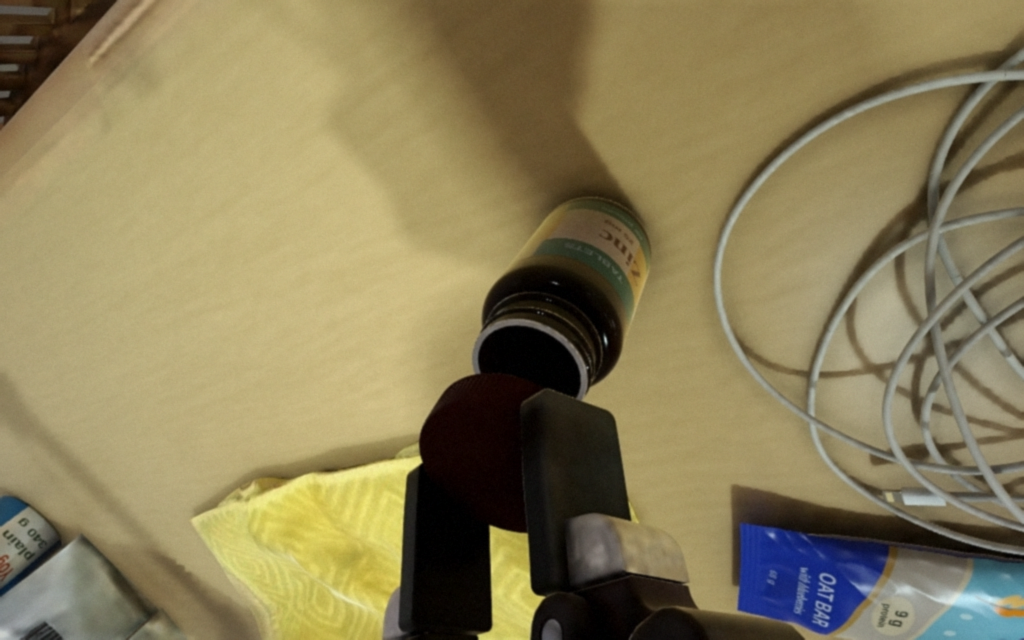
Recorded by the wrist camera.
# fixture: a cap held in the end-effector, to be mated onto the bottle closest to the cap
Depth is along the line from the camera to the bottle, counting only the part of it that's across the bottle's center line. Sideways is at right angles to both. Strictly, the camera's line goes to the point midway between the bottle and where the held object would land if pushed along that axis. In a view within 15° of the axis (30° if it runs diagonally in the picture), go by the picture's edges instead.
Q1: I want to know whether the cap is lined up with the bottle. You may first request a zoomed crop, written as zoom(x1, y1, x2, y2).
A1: zoom(390, 230, 680, 520)
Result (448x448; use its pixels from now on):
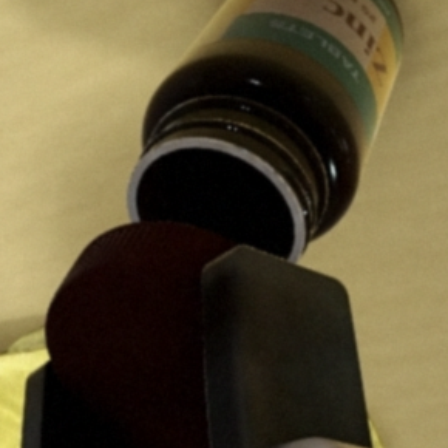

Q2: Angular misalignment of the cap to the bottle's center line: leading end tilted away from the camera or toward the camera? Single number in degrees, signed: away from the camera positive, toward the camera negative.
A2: -1

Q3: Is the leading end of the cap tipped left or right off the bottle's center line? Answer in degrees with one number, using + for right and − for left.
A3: 0

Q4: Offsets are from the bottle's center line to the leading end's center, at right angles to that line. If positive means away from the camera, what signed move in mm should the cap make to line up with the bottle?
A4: +4.4 mm

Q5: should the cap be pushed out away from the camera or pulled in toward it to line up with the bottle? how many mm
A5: pushed out away from the camera, 4.4 mm

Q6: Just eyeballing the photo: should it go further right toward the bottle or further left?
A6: It should go further left.

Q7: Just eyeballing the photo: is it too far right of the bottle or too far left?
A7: It's too far right.
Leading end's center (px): [189, 326]
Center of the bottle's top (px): [212, 220]
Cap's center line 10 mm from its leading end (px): [166, 372]
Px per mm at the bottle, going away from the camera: 4.0
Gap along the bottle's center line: 29.8 mm
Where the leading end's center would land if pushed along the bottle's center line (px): [244, 216]
